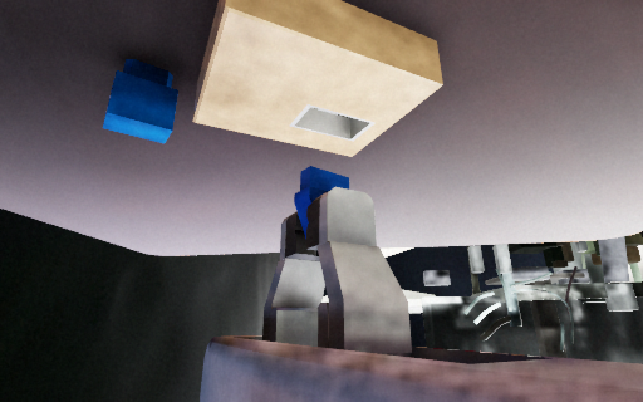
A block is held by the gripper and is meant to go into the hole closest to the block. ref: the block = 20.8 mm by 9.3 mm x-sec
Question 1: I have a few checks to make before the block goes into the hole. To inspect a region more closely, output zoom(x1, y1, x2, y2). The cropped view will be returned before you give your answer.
zoom(230, 70, 410, 250)
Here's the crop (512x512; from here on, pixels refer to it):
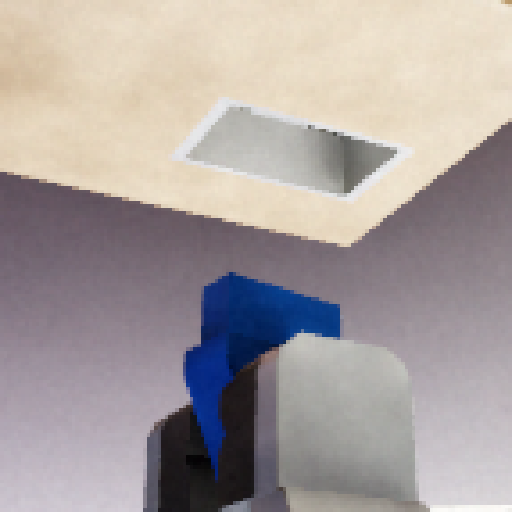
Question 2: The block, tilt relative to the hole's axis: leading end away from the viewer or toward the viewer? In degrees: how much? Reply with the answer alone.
0°
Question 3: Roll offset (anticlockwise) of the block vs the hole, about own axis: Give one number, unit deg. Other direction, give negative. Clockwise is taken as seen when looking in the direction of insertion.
-9
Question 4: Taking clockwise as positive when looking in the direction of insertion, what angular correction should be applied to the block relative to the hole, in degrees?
-9°
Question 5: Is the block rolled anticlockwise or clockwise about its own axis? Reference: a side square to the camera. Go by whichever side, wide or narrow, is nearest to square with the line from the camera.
Clockwise
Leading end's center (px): (272, 297)
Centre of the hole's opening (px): (292, 154)
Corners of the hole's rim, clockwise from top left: (227, 102), (401, 150), (346, 197), (184, 158)
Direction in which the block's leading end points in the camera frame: [0.01, -0.94, 0.34]
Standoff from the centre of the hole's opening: 21.1 mm
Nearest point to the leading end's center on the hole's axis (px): (295, 295)
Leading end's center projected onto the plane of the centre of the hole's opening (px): (270, 156)
